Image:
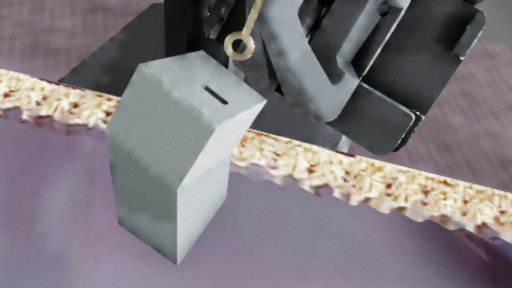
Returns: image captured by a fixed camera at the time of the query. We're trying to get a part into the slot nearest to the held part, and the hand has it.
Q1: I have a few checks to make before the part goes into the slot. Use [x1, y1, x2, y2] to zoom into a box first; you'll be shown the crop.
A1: [130, 0, 300, 170]
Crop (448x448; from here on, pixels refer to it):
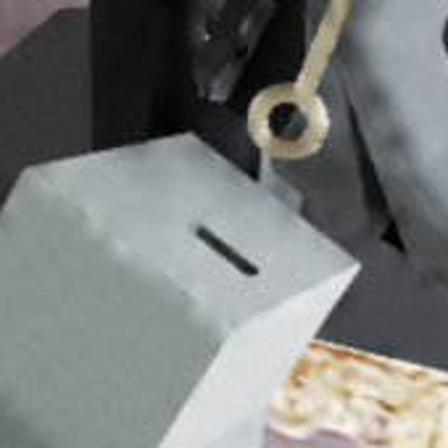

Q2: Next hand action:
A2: Tilt the part's back end 6° right and 5° to the far side, pivoting on its leading end. Twist it 23° clockwise, as seen from its back end. Move the part 1 mm right and 4 mm to the far side. Then guide it straight in.

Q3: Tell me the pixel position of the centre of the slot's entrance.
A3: (222, 248)

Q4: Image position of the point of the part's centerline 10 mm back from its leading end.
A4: (310, 73)

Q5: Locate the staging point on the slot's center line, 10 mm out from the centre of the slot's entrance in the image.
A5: (266, 176)

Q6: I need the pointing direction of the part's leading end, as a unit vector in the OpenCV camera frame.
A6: [-0.42, 0.76, 0.50]

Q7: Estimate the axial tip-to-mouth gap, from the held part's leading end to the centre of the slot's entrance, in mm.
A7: 14

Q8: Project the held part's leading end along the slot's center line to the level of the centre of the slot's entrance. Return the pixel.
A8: (208, 258)

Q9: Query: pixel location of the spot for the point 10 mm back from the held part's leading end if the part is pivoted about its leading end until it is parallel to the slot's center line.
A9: (320, 76)
